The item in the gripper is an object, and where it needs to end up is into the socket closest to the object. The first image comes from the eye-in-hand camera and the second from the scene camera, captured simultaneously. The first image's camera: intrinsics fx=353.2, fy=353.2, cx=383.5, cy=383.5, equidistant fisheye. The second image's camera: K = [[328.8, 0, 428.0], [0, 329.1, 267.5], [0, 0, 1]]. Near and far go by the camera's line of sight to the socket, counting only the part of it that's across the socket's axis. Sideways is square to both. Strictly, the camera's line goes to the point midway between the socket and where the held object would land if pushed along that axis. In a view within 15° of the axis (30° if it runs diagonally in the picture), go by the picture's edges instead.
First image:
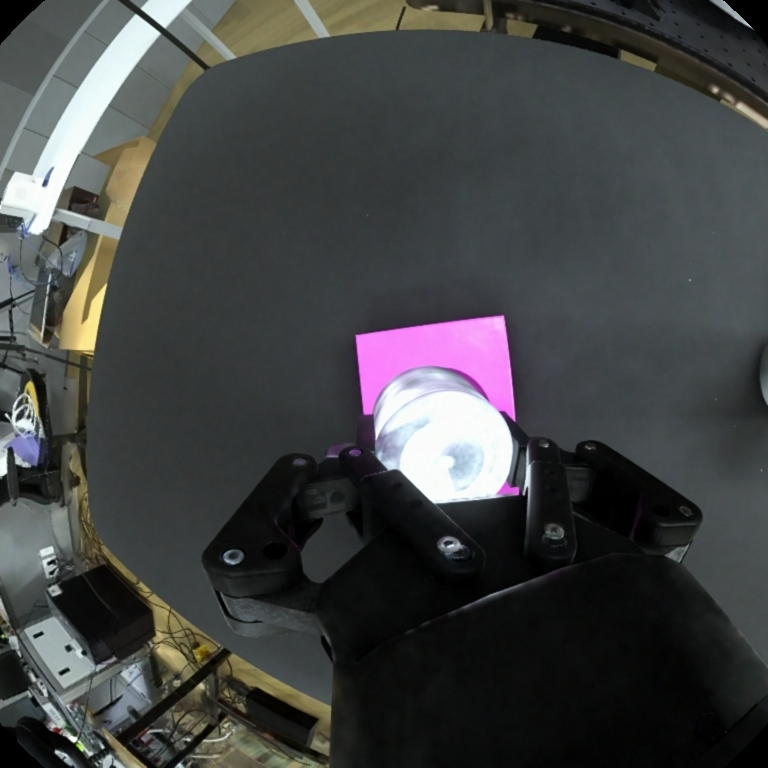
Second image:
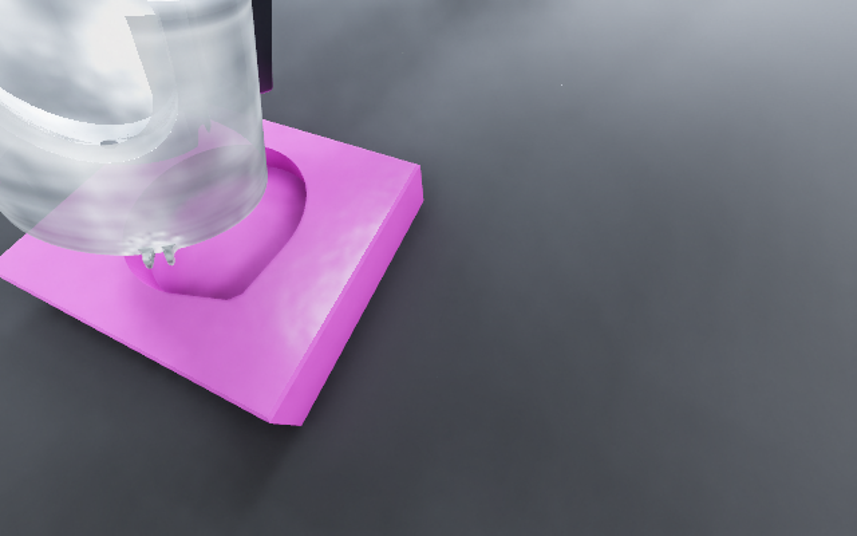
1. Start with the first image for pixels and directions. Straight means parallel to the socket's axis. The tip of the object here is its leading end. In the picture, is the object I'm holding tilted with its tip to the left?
Yes
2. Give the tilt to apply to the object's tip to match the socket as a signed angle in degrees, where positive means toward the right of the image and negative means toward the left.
+18°
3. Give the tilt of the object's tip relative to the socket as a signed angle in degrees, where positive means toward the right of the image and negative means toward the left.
-18°
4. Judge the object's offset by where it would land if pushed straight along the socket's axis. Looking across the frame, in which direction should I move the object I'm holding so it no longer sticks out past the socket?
To the right.
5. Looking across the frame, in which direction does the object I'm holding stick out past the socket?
To the left.
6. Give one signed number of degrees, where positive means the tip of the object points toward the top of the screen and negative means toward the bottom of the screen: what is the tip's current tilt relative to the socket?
13
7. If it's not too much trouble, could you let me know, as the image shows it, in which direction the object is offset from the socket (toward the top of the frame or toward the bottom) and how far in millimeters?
Toward the top of the frame, 2.2 mm
